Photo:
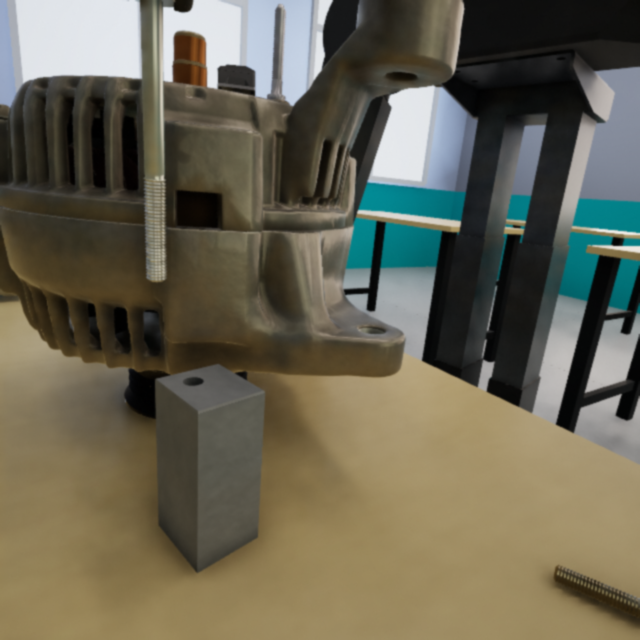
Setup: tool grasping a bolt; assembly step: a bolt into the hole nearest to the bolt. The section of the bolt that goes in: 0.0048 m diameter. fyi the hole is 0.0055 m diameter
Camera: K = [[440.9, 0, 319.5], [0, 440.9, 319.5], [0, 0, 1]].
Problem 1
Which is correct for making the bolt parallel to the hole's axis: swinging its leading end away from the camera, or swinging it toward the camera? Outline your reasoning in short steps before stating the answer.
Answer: If it were straight, the bolt would be seen about 78° from end-on
It's seen about 72° from end-on
Its upper end leans 78 - 72 = 6° toward the camera, so its leading end points away from the camera
=> Toward

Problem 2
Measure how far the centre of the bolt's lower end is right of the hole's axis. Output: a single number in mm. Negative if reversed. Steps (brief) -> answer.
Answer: Leading end at (156,280), hole at (193,381)
Gap along the axis ≈ 27.1 mm
Pushed straight in, it lands at (158,380)
Its miss has a component of 34.3 px left
Scale that way ≈ 3.95 px/mm
Offset = 34.3 / 3.95 = 8.7 mm
=> -8.7

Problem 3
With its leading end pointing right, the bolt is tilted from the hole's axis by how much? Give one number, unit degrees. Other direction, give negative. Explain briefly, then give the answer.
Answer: Leading end at (156,280)
50 mm back along its center line: (152,48)
If it were straight, that would be at (151,53)
The difference has a component of 1.8 px right
At about 5.13 px/mm, that's 1.8 / 5.13 = 0.4 mm
Its upper end leans asin(0.4 / 50) = 0° that way
=> 0
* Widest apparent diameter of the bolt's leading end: 21 px
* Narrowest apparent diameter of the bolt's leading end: 6 px
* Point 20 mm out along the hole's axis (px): (193,309)
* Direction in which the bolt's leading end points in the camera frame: [-0.12, 0.92, 0.38]
